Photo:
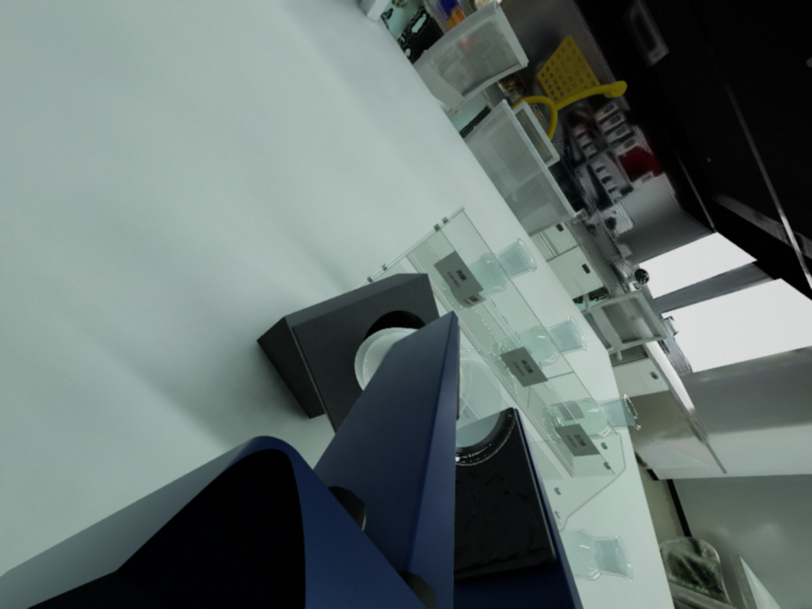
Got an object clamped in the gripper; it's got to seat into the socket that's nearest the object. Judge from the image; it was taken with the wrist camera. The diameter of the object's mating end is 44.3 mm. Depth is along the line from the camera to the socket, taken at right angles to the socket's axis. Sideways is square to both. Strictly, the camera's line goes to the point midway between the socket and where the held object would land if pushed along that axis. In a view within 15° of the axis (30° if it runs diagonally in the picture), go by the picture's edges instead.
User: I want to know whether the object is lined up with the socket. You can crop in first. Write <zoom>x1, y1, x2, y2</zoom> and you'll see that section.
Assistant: <zoom>270, 230, 530, 490</zoom>
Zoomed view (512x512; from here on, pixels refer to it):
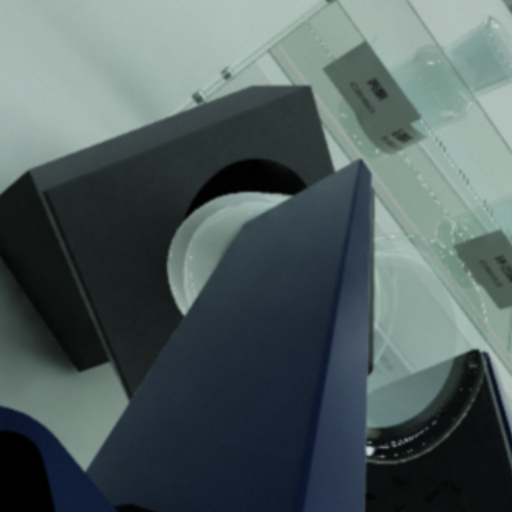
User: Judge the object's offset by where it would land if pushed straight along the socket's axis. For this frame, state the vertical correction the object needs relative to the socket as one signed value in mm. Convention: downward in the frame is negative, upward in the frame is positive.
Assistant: +11 mm
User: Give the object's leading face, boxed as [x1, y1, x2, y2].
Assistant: [167, 193, 304, 337]
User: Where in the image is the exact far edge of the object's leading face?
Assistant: [296, 297]
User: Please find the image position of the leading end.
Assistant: [238, 264]
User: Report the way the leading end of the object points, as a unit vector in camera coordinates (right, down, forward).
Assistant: [-0.33, 0.05, 0.94]
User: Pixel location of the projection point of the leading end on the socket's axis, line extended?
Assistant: [261, 237]
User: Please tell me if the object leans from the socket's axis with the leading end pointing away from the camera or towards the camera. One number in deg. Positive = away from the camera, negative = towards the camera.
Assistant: +11
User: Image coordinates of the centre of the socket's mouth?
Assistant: [253, 232]
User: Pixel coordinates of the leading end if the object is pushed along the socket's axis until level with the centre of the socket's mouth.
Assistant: [231, 259]
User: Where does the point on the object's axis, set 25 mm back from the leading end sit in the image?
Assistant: [265, 278]
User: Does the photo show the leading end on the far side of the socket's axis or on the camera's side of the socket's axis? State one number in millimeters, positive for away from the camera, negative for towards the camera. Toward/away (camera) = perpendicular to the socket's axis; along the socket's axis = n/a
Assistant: -2
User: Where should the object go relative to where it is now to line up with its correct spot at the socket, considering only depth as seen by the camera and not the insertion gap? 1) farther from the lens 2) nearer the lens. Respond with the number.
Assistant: 1
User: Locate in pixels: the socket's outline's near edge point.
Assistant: [194, 196]
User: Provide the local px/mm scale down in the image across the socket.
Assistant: 3.2
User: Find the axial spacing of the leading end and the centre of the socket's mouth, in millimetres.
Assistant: 6
